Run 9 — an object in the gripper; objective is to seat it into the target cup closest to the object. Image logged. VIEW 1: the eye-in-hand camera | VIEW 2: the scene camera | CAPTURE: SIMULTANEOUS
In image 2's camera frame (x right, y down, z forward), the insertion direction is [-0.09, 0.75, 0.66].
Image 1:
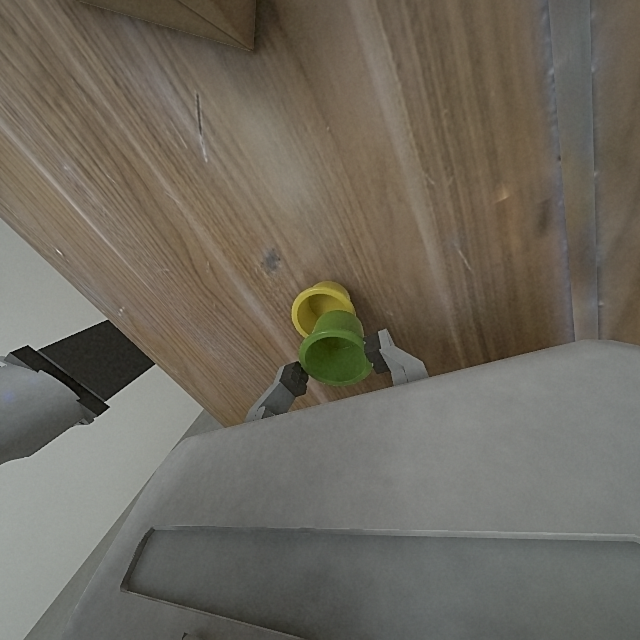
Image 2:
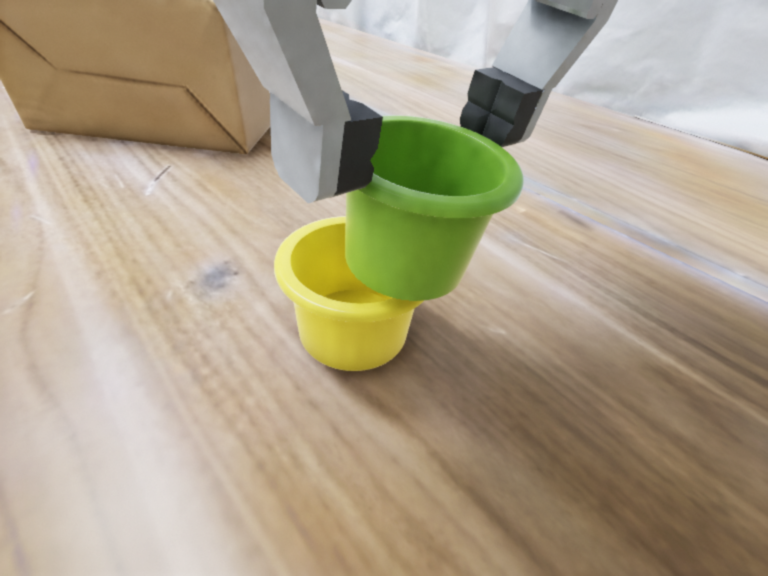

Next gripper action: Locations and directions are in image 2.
Tilt the object's tail end 3° left and 3° farther from the camera, pivoting on its leading end. Shift the object 15.8 mm left and 3.4 mm farther from the camera. Then slide it straight in.
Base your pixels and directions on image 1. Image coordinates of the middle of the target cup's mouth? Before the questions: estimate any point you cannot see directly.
(322,318)
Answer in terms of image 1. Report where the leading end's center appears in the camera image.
(338,330)
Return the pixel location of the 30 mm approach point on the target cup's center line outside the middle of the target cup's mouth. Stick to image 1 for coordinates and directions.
(314,338)
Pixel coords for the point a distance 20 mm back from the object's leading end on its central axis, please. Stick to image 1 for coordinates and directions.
(336,345)
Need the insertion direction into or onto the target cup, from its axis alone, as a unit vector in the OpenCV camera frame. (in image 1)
[0.19, -0.48, 0.86]
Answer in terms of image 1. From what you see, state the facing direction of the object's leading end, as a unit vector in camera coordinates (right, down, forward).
[0.14, -0.54, 0.83]
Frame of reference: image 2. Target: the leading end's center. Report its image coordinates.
(404,258)
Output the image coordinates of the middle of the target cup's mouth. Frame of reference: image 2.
(357,257)
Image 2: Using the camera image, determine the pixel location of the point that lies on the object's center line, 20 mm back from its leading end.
(417,206)
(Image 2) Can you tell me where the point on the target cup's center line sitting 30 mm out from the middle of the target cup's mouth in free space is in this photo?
(361,174)
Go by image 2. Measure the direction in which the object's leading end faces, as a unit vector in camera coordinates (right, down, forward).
[-0.14, 0.71, 0.69]
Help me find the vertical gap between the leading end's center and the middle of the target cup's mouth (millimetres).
4.1
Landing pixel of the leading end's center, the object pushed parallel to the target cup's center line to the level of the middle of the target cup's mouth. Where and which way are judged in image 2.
(403,268)
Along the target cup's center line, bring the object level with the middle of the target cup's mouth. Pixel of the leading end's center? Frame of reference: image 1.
(339,327)
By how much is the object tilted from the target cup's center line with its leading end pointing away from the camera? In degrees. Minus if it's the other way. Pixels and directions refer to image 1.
-3
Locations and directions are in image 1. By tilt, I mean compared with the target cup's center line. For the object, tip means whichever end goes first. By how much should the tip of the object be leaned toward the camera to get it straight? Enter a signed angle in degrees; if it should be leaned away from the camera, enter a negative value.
-3°
